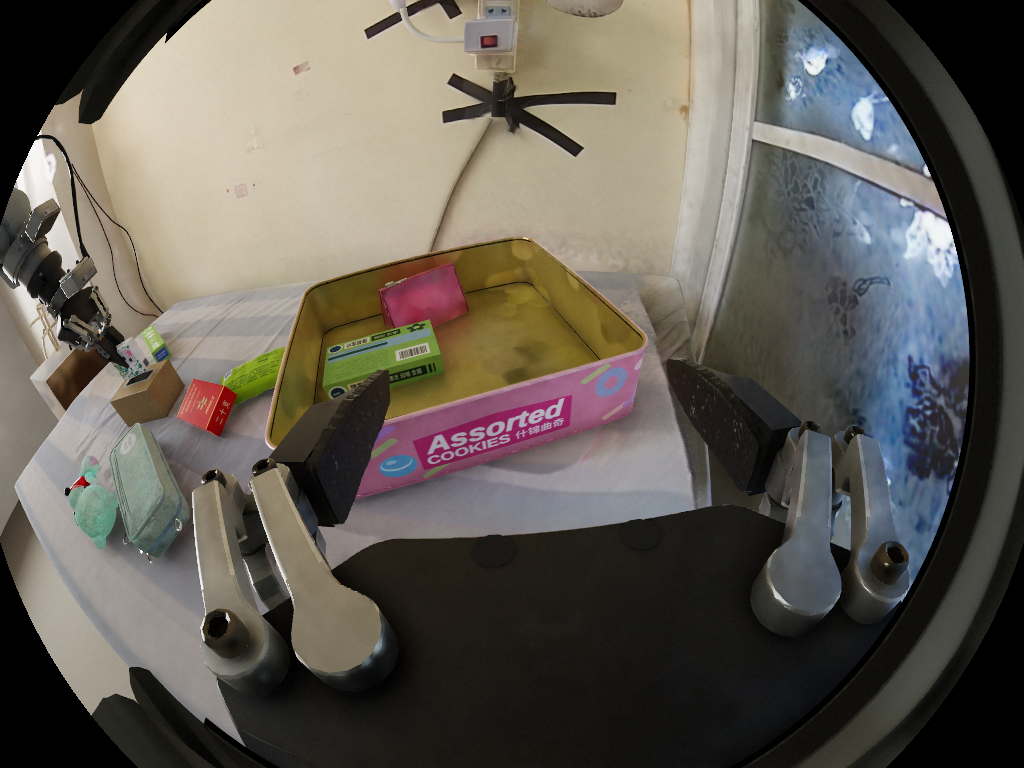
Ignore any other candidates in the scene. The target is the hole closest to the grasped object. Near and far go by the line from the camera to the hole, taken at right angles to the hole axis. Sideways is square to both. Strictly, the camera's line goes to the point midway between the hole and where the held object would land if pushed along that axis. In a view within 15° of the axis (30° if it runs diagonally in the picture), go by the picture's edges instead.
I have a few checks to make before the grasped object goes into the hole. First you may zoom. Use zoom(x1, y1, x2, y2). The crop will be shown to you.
zoom(90, 320, 190, 420)
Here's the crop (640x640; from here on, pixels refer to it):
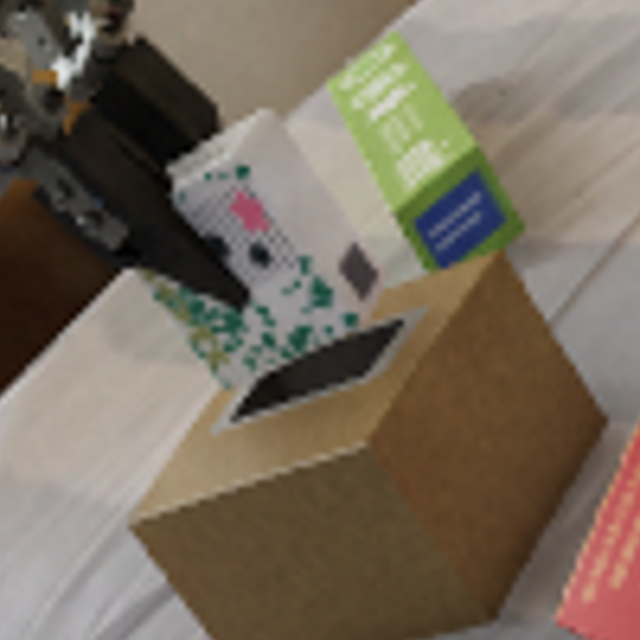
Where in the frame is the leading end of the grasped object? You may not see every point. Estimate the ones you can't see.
(307, 337)
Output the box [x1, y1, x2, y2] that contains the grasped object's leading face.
[226, 276, 394, 396]
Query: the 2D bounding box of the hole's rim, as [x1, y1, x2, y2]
[226, 315, 408, 423]
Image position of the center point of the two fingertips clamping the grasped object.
(273, 283)
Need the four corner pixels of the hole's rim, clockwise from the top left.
(267, 365), (408, 315), (366, 375), (226, 423)
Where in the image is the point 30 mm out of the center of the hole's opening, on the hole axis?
(247, 264)
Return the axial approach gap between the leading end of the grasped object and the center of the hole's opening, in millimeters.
8.1
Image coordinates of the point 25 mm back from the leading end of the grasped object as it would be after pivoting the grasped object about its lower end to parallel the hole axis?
(251, 247)
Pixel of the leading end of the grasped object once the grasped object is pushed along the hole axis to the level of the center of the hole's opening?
(326, 366)
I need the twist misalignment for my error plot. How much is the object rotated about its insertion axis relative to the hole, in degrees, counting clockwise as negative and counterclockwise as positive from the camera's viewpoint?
5°
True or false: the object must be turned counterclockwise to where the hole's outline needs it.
False
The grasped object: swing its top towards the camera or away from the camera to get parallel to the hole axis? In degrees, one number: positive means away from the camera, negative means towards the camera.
2
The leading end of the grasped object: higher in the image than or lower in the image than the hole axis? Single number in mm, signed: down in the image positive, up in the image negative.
-2.9
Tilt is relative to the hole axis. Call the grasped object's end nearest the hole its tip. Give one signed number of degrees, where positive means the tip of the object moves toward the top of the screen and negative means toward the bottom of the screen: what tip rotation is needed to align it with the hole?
-5
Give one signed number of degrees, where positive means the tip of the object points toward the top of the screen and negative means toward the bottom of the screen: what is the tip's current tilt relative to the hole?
5
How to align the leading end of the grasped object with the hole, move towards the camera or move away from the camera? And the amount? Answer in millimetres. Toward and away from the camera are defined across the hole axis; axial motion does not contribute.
Hard to tell from this view: probably between 8.0 mm towards and 13.0 mm away. I'd look again from closer, or from another side.
